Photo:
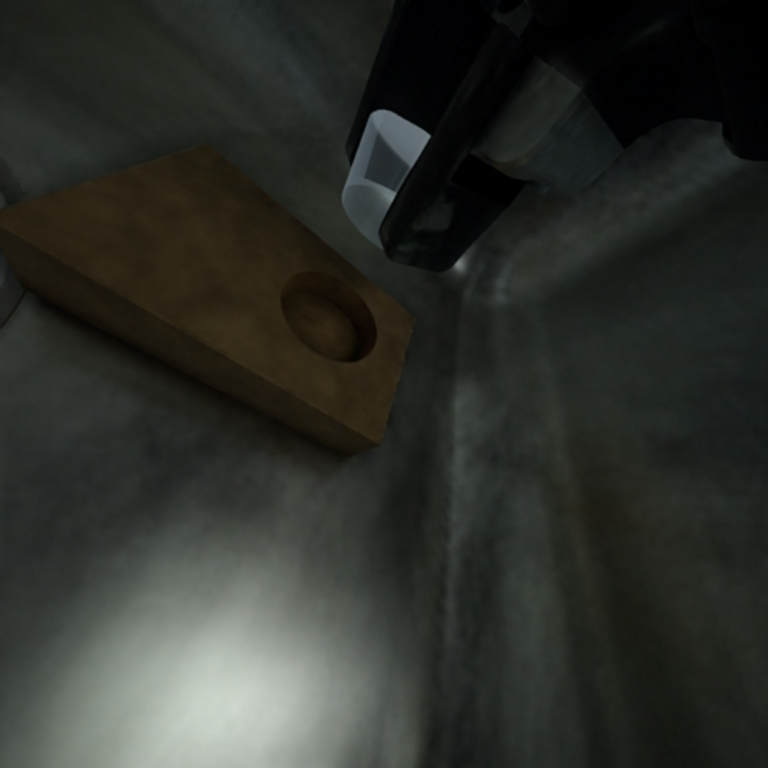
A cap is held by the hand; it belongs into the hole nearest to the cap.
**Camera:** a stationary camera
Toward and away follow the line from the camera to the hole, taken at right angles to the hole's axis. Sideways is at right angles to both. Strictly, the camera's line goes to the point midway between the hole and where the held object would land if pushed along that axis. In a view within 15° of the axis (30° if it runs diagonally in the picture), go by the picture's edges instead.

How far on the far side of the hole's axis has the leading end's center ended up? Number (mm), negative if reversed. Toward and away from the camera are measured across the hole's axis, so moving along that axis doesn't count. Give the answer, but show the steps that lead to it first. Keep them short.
Leading end at [391, 222], hole at [333, 315]
Gap along the axis ≈ 21.9 mm
Pushed straight in, it lands at [352, 274]
Its miss has a component of 42.6 px farther from the camera
Scale that way ≈ 1.99 px/mm
Offset = 42.6 / 1.99 = 21.4 mm
So: 21.4

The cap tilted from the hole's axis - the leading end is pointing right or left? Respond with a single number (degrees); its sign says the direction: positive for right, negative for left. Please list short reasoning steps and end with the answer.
Leading end at [391, 222]
10 mm back along its center line: [410, 187]
If it were straight, that would be at [414, 190]
The difference has a component of 5.9 px left
At about 4.2 px/mm, that's 5.9 / 4.2 = 1.4 mm
Its rear end leans asin(1.4 / 10) = 8° that way, so its leading end points right
So: 8

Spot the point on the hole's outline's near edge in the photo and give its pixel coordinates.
[309, 348]

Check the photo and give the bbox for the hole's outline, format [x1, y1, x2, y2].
[280, 271, 377, 362]

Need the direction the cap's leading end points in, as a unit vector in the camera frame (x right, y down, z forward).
[-0.47, 0.44, 0.76]

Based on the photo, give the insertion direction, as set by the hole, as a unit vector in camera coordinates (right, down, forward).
[-0.59, 0.39, 0.71]
